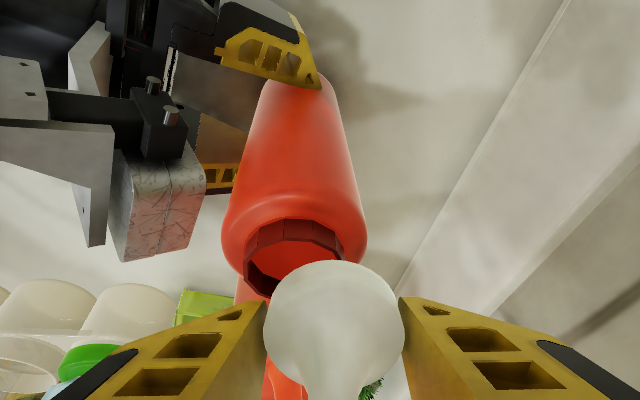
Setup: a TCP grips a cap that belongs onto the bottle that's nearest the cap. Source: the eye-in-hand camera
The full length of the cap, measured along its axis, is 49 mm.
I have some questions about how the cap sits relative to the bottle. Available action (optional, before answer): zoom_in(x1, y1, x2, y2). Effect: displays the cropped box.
zoom_in(210, 140, 470, 400)
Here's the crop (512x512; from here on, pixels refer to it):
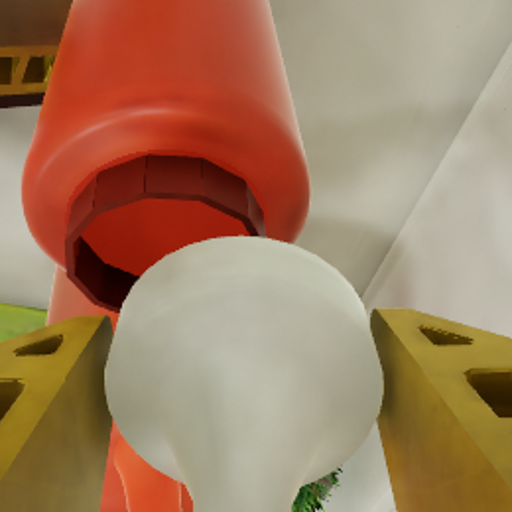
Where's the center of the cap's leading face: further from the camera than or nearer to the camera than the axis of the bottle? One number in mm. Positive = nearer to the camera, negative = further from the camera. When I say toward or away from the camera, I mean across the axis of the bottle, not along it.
-5.4
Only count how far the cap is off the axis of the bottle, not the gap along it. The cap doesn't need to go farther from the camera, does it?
No, it doesn't.
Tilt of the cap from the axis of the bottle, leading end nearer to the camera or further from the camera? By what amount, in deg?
18° further
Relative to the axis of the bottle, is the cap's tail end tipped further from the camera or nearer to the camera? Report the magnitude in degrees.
18° nearer
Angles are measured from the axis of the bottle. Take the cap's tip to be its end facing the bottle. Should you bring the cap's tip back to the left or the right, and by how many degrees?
The left, 5°
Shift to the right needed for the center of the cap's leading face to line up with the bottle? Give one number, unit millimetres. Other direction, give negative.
-12.1
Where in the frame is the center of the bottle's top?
(166, 264)
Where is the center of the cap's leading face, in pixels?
(242, 339)
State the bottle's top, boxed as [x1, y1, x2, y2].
[64, 193, 266, 322]
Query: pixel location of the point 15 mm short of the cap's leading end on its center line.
(242, 415)
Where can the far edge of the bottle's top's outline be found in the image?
(172, 322)
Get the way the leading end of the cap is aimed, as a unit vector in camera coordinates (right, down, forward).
[0.04, -0.36, 0.93]
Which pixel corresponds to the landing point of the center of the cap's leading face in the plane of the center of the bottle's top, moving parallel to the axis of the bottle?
(237, 280)
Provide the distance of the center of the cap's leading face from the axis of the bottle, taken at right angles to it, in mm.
13.2
